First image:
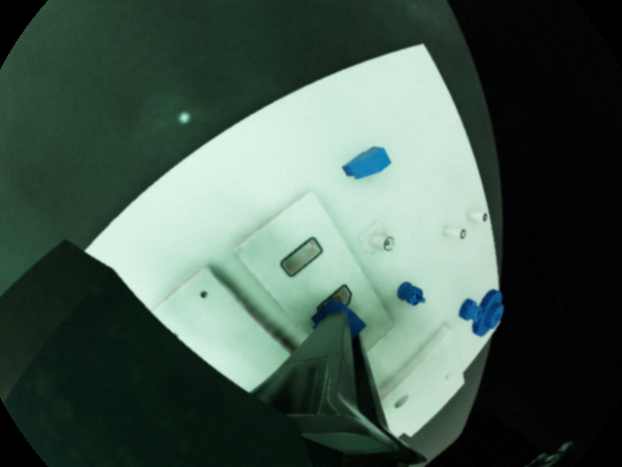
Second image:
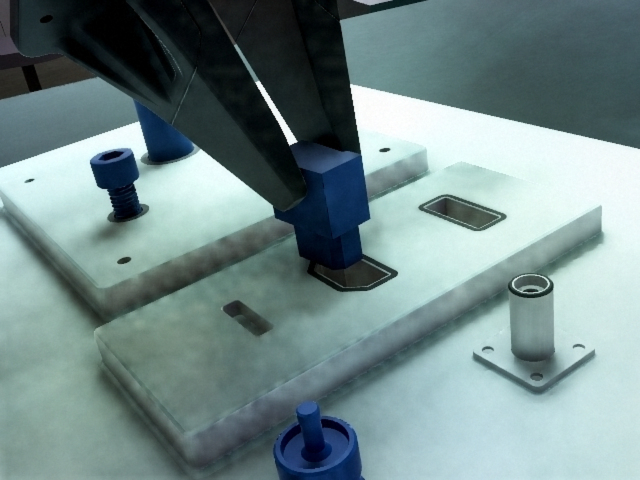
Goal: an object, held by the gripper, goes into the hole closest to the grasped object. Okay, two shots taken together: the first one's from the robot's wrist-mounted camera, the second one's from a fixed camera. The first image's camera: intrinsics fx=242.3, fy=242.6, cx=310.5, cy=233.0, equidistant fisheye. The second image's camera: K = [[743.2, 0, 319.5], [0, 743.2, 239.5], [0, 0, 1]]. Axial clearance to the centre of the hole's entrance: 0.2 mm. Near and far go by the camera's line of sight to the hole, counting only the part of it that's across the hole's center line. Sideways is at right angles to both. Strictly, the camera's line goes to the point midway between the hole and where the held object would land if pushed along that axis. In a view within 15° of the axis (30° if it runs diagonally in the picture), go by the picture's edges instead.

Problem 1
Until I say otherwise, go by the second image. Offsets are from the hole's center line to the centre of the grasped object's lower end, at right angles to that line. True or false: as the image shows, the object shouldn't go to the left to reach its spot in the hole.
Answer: True

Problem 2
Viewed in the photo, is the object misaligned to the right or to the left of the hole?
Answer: Left

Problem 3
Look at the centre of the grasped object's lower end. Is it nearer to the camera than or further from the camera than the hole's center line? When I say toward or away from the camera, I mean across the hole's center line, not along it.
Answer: further

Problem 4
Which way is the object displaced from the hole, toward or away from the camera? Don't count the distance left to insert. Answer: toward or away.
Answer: away
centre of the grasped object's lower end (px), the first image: [324, 312]
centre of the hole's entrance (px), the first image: [336, 303]
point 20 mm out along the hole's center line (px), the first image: [353, 318]
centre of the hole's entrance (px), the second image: [346, 269]
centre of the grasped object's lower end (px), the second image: [328, 256]
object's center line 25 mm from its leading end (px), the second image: [311, 160]
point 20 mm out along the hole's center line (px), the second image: [334, 191]
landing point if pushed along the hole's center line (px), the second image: [328, 256]
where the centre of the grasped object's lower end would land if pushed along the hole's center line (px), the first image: [324, 311]
